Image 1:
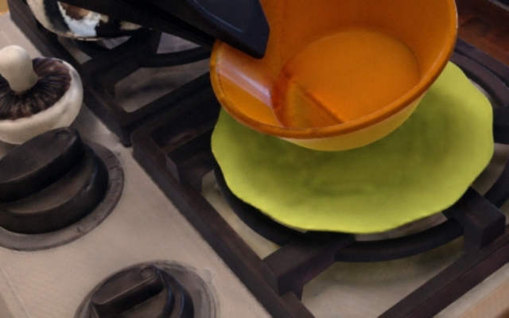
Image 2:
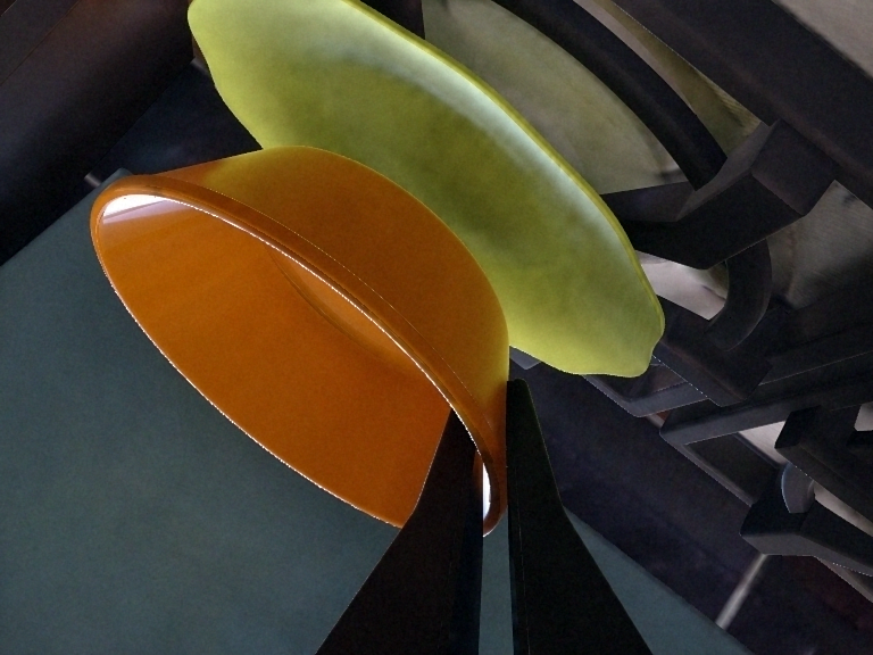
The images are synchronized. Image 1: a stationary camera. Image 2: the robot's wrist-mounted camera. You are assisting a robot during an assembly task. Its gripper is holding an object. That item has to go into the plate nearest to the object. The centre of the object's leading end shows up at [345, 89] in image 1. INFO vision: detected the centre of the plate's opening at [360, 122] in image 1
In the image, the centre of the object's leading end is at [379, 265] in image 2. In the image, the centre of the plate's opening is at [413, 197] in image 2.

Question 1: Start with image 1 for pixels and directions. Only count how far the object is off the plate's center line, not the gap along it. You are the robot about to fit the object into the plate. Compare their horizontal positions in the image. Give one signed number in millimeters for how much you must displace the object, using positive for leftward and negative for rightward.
-4.0 mm
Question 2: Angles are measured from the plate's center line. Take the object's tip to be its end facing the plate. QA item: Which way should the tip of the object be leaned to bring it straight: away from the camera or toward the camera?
The tip should be leaned 6° toward the camera.
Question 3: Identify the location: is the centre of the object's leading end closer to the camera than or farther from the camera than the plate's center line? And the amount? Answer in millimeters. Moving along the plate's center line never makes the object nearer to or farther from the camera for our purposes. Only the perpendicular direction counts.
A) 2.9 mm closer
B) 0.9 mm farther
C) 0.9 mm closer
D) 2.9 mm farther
B
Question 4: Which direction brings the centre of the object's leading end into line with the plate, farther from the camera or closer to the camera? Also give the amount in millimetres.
Closer, 0.9 mm
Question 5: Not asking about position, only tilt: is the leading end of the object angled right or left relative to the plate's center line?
Right
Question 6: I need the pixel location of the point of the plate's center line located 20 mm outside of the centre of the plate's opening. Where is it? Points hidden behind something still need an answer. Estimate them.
[356, 77]
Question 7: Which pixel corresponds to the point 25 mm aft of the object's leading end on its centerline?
[328, 36]
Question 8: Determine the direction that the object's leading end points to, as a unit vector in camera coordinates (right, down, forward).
[0.30, 0.60, 0.74]
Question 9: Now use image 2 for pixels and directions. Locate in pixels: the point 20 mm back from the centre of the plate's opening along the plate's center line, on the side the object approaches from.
[344, 281]
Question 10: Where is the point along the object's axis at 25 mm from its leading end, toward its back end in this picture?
[292, 372]
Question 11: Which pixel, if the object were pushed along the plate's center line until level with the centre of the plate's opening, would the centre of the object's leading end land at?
[429, 202]
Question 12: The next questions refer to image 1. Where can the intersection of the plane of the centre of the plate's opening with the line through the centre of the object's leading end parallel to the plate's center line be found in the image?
[348, 121]
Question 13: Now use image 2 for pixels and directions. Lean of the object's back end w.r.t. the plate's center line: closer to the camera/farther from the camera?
Closer
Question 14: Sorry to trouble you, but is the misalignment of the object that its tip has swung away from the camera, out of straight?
Yes
